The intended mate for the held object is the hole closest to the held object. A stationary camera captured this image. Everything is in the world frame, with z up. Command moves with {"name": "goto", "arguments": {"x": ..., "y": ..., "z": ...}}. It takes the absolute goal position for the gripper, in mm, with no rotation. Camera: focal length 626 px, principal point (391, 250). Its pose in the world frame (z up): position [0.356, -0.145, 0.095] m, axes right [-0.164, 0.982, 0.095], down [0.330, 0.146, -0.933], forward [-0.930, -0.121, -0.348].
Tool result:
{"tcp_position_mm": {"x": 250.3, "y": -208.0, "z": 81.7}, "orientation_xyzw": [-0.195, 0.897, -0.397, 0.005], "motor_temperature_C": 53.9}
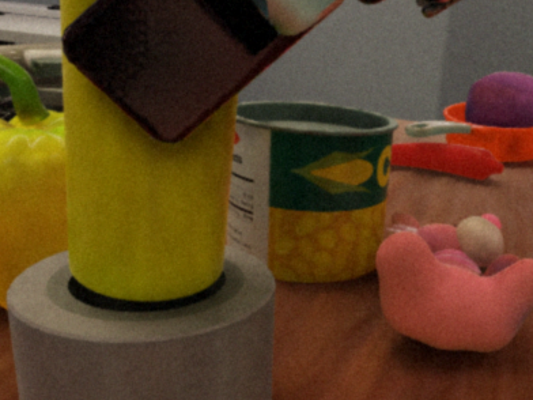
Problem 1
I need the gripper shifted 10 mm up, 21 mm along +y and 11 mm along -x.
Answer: {"name": "goto", "arguments": {"x": 239.3, "y": -187.0, "z": 91.7}}
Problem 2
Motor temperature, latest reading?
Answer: 53.9 C
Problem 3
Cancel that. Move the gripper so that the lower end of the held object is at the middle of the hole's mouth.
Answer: {"name": "goto", "arguments": {"x": 250.1, "y": -208.1, "z": 78.1}}
